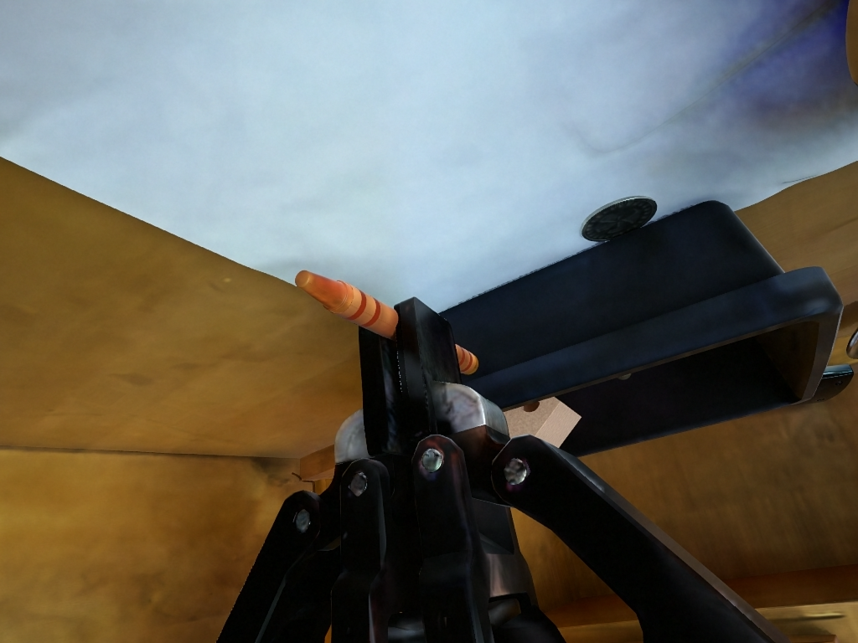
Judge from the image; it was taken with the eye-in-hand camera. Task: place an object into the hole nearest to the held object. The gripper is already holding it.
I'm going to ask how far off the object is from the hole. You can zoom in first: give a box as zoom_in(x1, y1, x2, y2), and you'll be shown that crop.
zoom_in(420, 310, 550, 440)
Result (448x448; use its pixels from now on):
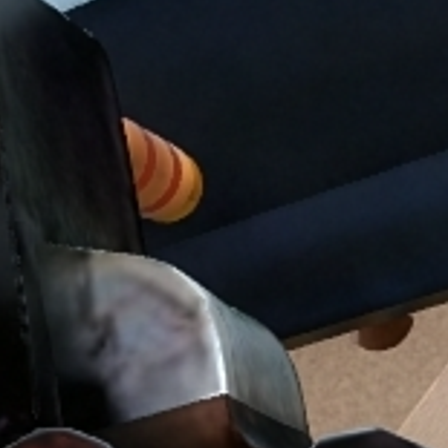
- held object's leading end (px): (169, 187)
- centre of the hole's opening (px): (376, 314)
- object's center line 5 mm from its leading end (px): (148, 176)
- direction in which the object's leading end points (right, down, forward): [0.47, 0.28, 0.83]
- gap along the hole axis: 75 mm
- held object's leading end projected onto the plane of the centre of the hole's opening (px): (387, 321)
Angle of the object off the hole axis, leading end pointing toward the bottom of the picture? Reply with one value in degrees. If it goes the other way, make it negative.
-2.0
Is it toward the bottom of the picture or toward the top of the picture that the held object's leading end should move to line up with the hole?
up
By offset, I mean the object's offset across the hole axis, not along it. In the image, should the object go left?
Yes
